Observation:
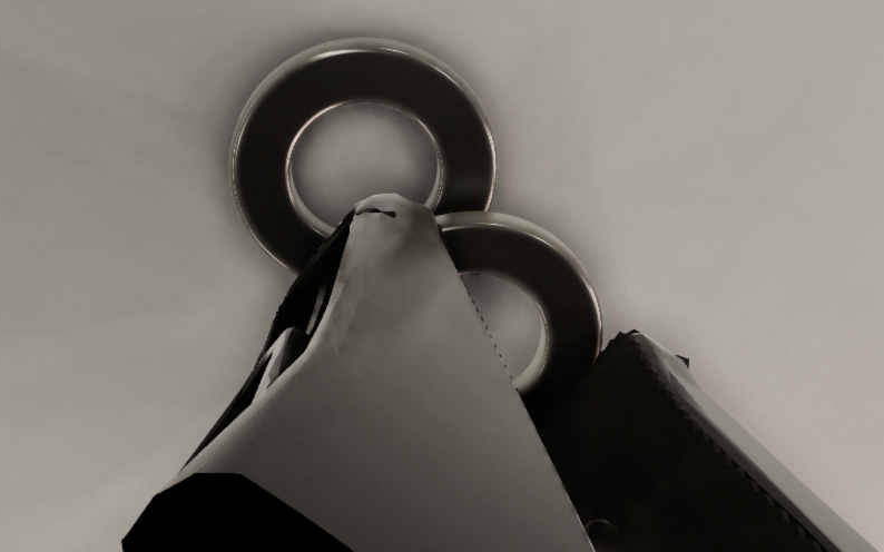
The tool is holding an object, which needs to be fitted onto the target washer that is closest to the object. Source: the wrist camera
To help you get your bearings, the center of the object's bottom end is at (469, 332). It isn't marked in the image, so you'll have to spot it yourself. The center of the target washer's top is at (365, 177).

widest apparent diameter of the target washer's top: 272 px
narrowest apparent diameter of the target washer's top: 250 px
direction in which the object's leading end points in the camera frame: [-0.06, -0.34, 0.94]
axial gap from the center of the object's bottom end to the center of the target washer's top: 2.9 mm
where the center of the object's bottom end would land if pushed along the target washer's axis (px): (464, 312)
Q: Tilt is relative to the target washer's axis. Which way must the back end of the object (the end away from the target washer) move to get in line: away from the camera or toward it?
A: Away from the camera
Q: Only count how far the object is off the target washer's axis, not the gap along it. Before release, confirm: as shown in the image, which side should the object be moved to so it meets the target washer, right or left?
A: Left
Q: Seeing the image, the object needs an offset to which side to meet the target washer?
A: The left
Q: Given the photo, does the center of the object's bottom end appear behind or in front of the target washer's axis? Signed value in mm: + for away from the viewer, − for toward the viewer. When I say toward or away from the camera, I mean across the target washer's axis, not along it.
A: 12.5
